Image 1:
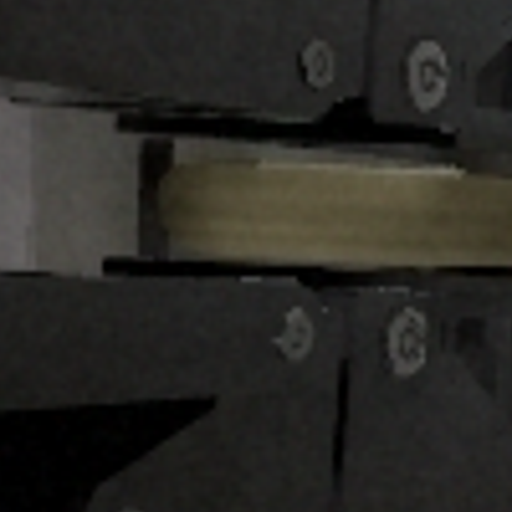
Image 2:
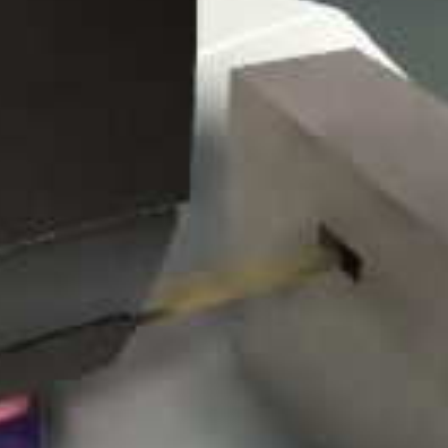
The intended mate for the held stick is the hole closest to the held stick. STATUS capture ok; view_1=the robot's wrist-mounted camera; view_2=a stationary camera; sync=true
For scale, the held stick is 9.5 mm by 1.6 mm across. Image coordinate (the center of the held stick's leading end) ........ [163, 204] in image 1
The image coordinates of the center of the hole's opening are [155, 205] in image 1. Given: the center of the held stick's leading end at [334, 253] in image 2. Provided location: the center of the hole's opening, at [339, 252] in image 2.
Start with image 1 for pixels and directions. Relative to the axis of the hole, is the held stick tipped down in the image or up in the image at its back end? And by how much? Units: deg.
0 deg

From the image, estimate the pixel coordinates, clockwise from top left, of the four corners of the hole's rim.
[140, 139], [173, 140], [169, 269], [135, 271]

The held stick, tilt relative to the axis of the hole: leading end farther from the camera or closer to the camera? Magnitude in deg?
farther, 2 deg

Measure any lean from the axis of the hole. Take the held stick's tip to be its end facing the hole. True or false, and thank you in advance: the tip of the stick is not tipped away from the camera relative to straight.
False

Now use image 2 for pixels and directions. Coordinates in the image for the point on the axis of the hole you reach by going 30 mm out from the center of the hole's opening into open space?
[167, 306]

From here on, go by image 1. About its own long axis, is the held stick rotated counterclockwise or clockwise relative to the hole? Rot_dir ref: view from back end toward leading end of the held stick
counterclockwise

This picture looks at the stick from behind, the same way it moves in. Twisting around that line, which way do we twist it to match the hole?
Clockwise.

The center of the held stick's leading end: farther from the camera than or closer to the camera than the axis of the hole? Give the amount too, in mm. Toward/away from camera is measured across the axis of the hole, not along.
0 mm

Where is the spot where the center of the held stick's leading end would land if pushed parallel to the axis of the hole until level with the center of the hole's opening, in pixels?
[154, 204]

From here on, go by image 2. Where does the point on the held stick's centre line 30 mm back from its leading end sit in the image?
[161, 300]

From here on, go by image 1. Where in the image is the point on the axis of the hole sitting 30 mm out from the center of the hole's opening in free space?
[451, 219]

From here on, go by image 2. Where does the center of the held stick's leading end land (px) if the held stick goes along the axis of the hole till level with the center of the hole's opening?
[339, 252]

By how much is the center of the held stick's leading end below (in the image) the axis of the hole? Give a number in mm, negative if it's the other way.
0
